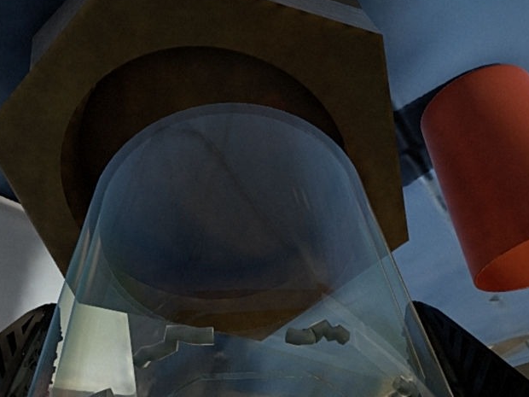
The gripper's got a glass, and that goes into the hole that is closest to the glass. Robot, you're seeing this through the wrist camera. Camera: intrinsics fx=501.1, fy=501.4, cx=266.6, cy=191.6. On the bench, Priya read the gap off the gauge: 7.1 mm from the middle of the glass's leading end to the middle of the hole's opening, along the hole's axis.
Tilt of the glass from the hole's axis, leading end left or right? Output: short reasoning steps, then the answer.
Leading end at (232, 234)
30 mm back along its center line: (237, 311)
If it were straight, that would be at (222, 315)
The difference has a component of 13.4 px right
At about 4.62 px/mm, that's 13.4 / 4.62 = 2.9 mm
Its tail end leans asin(2.9 / 30) = 6° that way, so its leading end points left
=> left

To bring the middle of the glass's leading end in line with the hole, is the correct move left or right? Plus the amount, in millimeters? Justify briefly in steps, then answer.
Leading end at (232, 234), hole at (206, 191)
Gap along the axis ≈ 7.1 mm
Pushed straight in, it lands at (233, 220)
Its miss has a component of 31.7 px right
Scale that way ≈ 3.64 px/mm
Offset = 31.7 / 3.64 = 8.7 mm
=> left, 8.7 mm

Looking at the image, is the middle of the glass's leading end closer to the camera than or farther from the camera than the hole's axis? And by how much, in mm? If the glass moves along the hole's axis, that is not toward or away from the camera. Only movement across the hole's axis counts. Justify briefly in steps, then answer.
Leading end at (232, 234), hole at (206, 191)
Gap along the axis ≈ 7.1 mm
Pushed straight in, it lands at (233, 220)
Its miss has a component of 24.4 px farther from the camera
Scale that way ≈ 3.06 px/mm
Offset = 24.4 / 3.06 = 8.0 mm
=> farther, 8.0 mm

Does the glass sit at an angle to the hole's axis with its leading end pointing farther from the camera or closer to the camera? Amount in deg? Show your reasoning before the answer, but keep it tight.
If it were straight, the glass would be seen about 36° from end-on
It's seen about 34° from end-on
Its tail end leans 36 - 34 = 2° closer to the camera, so its leading end points farther from the camera
=> farther, 2 degrees

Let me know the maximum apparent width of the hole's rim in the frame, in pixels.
292 px

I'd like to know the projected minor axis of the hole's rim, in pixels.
250 px

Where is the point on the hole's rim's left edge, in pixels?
(60, 167)

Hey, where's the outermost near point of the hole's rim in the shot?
(227, 48)

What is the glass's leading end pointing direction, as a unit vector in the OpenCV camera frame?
[-0.10, -0.48, 0.87]

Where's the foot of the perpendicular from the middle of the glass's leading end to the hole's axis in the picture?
(203, 205)
